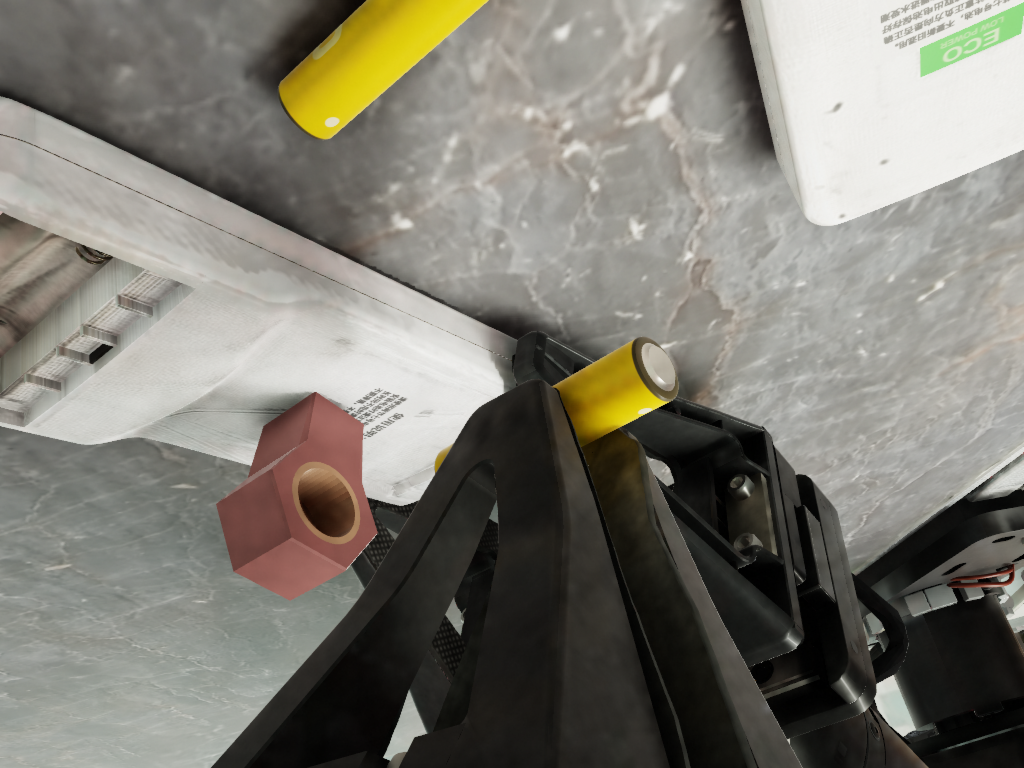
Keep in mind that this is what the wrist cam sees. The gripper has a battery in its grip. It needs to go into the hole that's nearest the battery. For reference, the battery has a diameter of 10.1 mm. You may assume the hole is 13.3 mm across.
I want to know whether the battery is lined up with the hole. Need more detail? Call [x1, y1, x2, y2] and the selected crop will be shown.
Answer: [210, 230, 640, 660]
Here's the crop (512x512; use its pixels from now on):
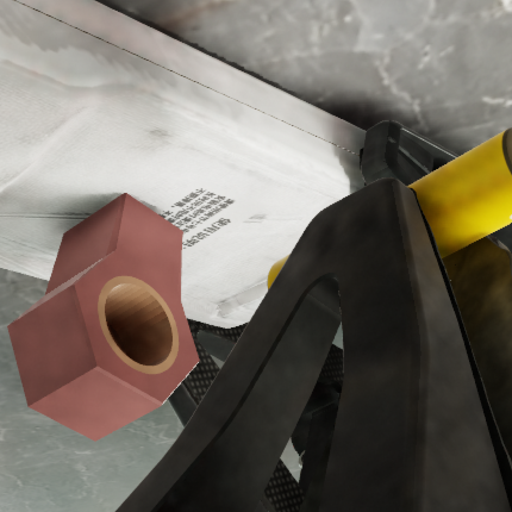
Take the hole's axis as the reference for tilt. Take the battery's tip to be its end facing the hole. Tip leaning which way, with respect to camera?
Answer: Away from the camera.
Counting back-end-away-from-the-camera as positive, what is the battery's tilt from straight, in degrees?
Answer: -6.9 degrees
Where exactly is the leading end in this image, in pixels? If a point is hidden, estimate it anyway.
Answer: (287, 296)
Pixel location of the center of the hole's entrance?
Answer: (139, 324)
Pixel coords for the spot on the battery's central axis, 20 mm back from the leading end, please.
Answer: (392, 239)
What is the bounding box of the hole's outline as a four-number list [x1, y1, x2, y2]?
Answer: [104, 283, 172, 365]
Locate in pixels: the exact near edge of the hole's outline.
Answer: (112, 338)
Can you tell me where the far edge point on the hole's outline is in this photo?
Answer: (164, 310)
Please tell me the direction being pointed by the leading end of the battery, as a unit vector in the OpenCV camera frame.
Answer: [-0.71, 0.42, 0.56]
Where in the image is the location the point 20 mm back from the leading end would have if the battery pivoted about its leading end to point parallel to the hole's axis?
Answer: (400, 233)
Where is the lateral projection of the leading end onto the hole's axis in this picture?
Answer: (262, 251)
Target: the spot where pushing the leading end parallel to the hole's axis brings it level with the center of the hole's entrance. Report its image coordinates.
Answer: (162, 367)
